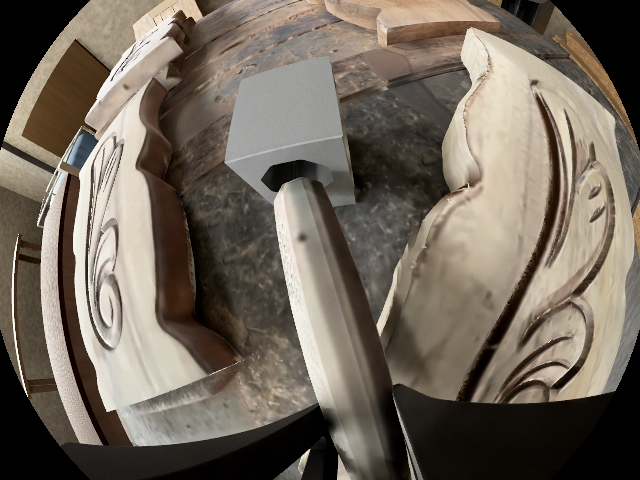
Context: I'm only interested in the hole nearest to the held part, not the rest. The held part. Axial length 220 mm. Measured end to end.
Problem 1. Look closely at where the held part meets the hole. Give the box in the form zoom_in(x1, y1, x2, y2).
zoom_in(90, 100, 410, 420)
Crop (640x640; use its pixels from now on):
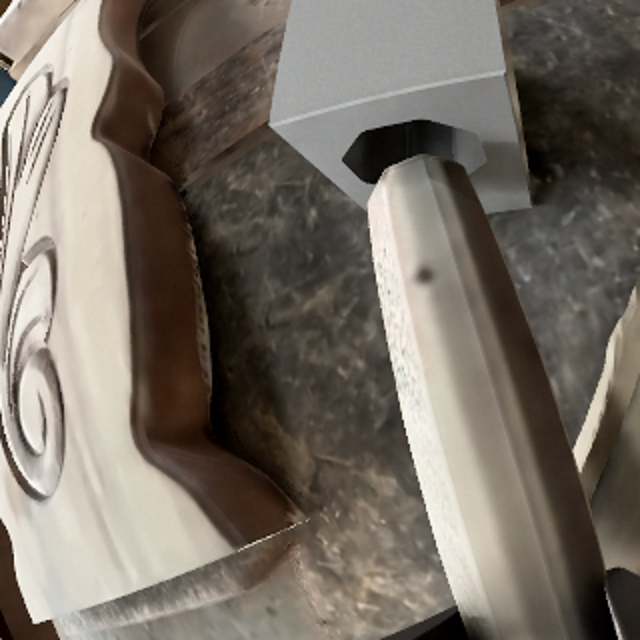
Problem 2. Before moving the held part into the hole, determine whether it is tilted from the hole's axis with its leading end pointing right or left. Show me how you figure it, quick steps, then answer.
Leading end at (418, 184)
50 mm back along its center line: (481, 409)
If it were straight, that would be at (429, 421)
The difference has a component of 48.5 px right
At about 5.5 px/mm, that's 48.5 / 5.5 = 8.8 mm
Its tail end leans asin(8.8 / 50) = 10° that way, so its leading end points left
Answer: Left
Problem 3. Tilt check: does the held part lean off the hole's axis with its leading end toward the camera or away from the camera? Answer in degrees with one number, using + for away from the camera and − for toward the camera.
15
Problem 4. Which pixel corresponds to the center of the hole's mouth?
(415, 159)
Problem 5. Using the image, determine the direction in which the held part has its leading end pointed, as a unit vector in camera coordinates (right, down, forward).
[-0.26, -0.85, 0.46]
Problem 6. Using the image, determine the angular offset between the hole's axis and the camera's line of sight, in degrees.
61 degrees
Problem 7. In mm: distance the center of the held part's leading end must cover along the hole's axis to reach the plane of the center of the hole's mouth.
5.2 mm
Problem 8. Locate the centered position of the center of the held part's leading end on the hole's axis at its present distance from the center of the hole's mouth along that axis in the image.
(415, 180)
